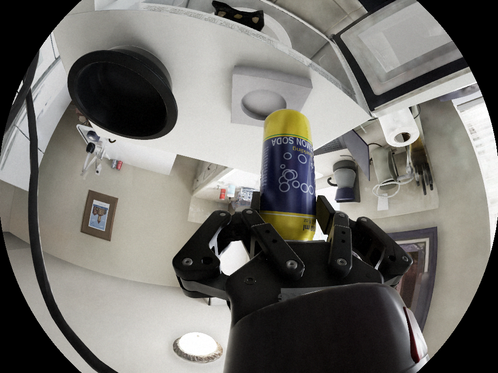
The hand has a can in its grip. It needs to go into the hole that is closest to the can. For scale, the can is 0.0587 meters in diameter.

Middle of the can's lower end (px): (286, 121)
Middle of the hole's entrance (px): (263, 106)
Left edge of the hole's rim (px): (240, 106)
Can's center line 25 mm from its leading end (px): (287, 137)
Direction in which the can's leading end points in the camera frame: [0.09, -0.94, 0.33]
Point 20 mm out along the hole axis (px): (262, 116)
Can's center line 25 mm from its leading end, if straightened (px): (287, 137)
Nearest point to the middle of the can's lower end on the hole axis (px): (262, 120)
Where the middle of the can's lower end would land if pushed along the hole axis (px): (286, 107)

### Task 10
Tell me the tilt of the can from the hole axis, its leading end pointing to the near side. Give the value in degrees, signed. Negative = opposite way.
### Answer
-1

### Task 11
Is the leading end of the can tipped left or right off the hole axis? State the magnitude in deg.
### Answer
1° left
